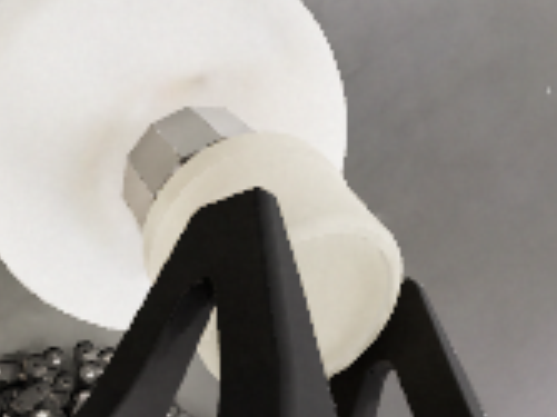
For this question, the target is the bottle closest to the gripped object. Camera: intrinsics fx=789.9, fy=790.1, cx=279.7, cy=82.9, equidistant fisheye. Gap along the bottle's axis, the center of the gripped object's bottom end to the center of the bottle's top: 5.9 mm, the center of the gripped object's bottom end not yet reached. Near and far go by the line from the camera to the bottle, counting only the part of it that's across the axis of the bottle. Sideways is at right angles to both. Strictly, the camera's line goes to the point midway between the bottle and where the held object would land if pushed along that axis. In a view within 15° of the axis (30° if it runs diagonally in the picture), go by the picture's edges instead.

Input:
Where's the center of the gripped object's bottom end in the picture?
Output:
x=244, y=229

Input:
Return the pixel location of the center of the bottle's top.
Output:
x=230, y=218

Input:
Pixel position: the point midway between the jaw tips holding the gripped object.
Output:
x=317, y=248

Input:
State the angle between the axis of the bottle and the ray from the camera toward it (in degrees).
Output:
32.4

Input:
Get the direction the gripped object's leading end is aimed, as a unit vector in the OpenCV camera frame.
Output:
[-0.43, -0.40, 0.81]

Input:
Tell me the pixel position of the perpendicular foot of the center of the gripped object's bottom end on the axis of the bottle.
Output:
x=242, y=231

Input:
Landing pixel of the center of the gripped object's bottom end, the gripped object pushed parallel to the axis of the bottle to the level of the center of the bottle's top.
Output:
x=232, y=216

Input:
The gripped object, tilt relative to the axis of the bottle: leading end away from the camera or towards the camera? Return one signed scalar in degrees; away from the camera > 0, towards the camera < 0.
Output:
-8.1

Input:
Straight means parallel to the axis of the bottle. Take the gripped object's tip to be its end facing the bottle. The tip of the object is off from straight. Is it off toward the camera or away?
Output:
toward

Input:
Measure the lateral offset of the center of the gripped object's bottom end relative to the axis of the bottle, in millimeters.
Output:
0.5
